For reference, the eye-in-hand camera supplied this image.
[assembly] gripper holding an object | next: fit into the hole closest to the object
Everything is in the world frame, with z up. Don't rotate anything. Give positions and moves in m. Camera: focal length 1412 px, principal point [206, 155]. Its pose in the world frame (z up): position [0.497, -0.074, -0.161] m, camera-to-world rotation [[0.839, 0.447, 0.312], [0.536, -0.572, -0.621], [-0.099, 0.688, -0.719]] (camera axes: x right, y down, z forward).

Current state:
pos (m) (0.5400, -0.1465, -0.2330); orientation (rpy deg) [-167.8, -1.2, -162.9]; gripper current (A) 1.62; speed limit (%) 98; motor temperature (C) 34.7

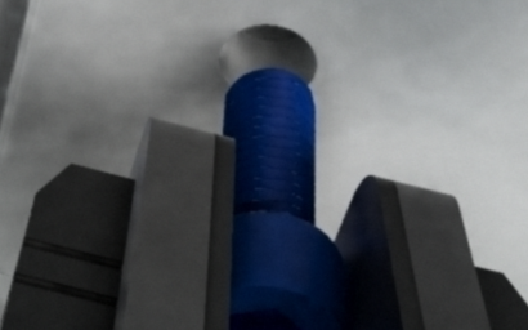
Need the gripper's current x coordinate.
0.5400
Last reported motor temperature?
34.7 C
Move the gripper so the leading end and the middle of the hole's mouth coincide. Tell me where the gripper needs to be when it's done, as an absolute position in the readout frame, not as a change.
(0.5396, -0.1470, -0.2387)
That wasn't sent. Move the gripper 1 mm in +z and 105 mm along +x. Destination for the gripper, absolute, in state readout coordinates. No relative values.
(0.6450, -0.1465, -0.2320)
